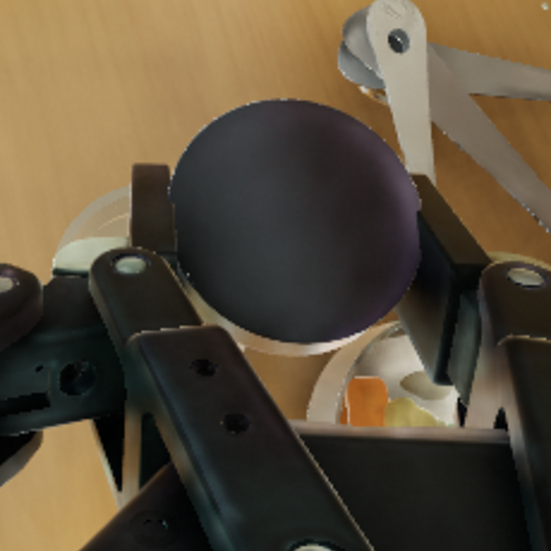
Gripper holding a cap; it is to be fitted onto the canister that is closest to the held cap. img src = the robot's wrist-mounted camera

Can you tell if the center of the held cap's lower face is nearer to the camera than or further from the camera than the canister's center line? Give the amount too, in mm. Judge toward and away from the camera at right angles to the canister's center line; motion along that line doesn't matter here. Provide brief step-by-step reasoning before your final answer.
Bottom at (282, 233), canister at (152, 277)
Gap along the axis ≈ 7.3 mm
Pushed straight on, it lands at (277, 245)
Its miss has a component of 66.1 px further from the camera
Scale that way ≈ 5.07 px/mm
Offset = 66.1 / 5.07 = 13.0 mm
Answer: 13.0 mm further
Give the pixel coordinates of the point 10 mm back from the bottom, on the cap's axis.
(293, 216)
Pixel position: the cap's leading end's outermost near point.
(254, 350)
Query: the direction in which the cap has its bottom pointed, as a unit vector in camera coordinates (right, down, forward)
[0.01, 0.42, 0.91]
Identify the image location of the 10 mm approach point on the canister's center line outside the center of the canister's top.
(153, 262)
